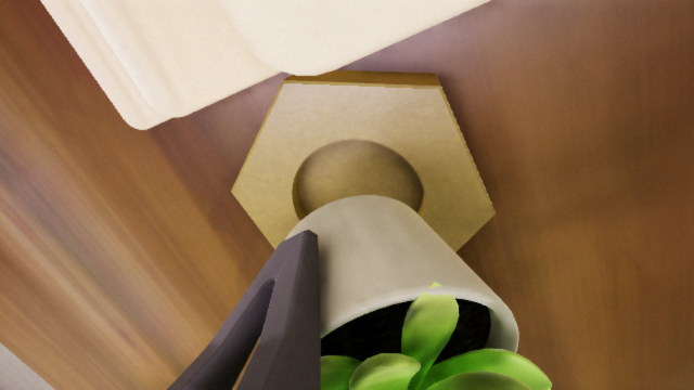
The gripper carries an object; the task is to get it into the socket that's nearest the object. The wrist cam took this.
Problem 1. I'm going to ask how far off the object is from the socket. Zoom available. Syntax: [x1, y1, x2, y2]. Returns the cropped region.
[180, 30, 540, 390]
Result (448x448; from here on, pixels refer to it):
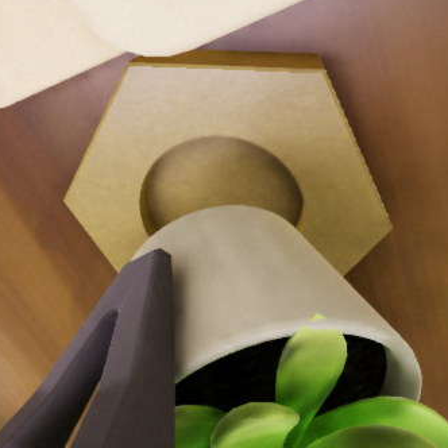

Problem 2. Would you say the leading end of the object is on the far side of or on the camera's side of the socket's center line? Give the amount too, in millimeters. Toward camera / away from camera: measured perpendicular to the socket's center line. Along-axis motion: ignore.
1.7 mm to the camera's side

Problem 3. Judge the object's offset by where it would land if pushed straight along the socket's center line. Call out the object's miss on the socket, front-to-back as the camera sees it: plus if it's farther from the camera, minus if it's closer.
-1.7 mm

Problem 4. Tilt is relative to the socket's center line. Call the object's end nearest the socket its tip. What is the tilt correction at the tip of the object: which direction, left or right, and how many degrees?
Right, 21°

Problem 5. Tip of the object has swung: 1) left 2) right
1
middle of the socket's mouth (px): (219, 214)
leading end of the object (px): (217, 283)
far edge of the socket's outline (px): (205, 277)
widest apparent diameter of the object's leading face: 189 px
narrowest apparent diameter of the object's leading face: 138 px
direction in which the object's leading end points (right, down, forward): [-0.22, -0.51, 0.83]
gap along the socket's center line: 44.3 mm
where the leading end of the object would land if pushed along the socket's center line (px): (231, 213)
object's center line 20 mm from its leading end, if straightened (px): (207, 330)
